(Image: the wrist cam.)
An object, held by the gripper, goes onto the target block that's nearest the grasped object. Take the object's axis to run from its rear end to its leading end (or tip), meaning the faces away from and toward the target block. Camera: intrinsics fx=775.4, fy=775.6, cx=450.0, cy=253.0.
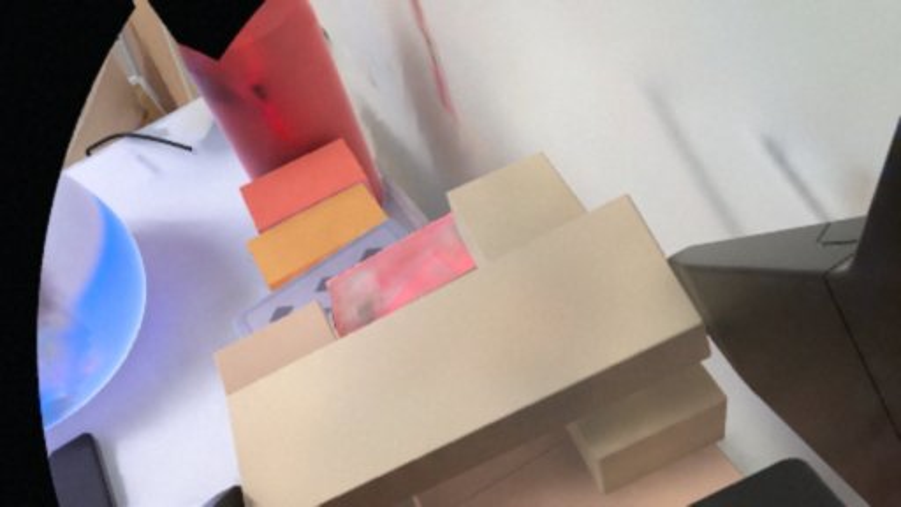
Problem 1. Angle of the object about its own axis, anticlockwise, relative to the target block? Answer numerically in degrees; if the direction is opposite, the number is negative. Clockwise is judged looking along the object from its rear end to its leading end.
-10

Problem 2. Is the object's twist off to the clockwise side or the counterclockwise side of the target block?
clockwise

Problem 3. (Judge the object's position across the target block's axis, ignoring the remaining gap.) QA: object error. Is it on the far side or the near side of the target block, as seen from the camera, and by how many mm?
Near side, 8 mm

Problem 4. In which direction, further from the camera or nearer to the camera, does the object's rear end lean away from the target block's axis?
Nearer

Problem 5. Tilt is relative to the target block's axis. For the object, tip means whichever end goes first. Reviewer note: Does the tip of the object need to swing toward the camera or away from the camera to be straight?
The tip needs to swing 10° toward the camera.

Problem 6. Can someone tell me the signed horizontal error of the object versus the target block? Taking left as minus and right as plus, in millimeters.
+2 mm

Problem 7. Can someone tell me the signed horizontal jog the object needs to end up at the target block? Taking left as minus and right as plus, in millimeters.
-2 mm

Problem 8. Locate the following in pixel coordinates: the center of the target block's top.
(476, 425)

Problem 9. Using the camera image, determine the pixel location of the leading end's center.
(472, 390)

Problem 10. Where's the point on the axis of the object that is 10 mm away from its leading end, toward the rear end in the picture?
(451, 372)

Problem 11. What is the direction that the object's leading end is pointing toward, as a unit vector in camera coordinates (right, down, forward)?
[0.36, 0.44, 0.82]

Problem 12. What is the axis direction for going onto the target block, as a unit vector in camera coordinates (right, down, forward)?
[0.23, 0.65, 0.73]

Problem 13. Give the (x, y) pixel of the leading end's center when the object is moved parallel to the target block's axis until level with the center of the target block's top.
(499, 457)

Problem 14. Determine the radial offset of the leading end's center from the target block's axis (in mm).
8 mm

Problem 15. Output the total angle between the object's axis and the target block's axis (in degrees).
15°
